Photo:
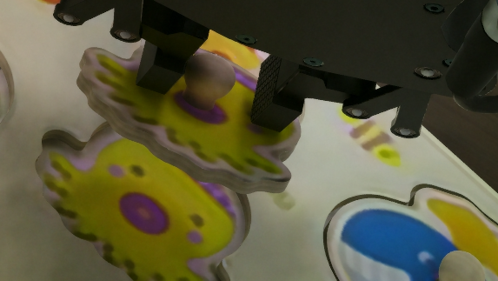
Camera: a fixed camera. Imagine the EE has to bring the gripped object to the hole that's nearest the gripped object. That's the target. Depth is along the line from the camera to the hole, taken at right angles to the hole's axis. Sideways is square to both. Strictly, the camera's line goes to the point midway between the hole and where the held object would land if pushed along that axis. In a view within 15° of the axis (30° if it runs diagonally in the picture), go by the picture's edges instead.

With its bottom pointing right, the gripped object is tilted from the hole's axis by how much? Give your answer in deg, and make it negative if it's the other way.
+7

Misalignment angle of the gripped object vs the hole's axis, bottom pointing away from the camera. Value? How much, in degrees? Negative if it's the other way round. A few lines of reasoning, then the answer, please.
If it were straight, the gripped object would be seen about 50° from end-on
It's seen about 62° from end-on
Its top leans 62 - 50 = 12° away from the camera, so its bottom points towards the camera
Answer: -12

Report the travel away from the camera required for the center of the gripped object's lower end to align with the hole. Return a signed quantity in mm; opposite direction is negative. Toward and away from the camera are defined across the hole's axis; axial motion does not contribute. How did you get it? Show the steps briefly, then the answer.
Bottom at [192, 117], hole at [149, 201]
Gap along the axis ≈ 29.1 mm
Pushed straight in, it lands at [144, 190]
Its miss has a component of 6.5 px away from the camera
Scale that way ≈ 2.67 px/mm
Offset = 6.5 / 2.67 = 2.4 mm
Answer: -2.4

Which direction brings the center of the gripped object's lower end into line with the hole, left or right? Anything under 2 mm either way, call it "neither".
right

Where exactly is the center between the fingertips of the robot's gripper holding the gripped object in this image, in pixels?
[214, 77]

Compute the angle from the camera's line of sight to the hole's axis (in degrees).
47 degrees
